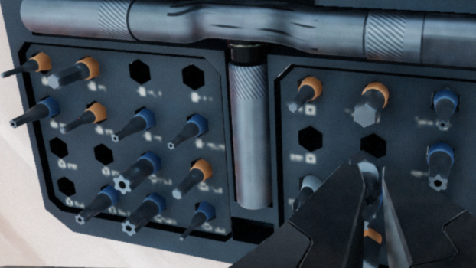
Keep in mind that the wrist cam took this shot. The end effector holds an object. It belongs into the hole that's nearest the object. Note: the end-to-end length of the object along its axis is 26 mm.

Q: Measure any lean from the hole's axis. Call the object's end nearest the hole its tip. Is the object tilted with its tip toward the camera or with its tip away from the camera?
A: It's tilted 17° with its tip away from the camera.
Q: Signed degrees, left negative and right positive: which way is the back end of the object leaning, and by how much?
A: +9°
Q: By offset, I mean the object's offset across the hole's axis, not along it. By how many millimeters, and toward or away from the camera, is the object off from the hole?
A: 2 mm toward the camera.
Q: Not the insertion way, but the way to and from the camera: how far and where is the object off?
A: 2 mm too close to the camera
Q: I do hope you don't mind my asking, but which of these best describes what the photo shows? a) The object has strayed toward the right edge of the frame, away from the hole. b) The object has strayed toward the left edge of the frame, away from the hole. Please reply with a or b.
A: b
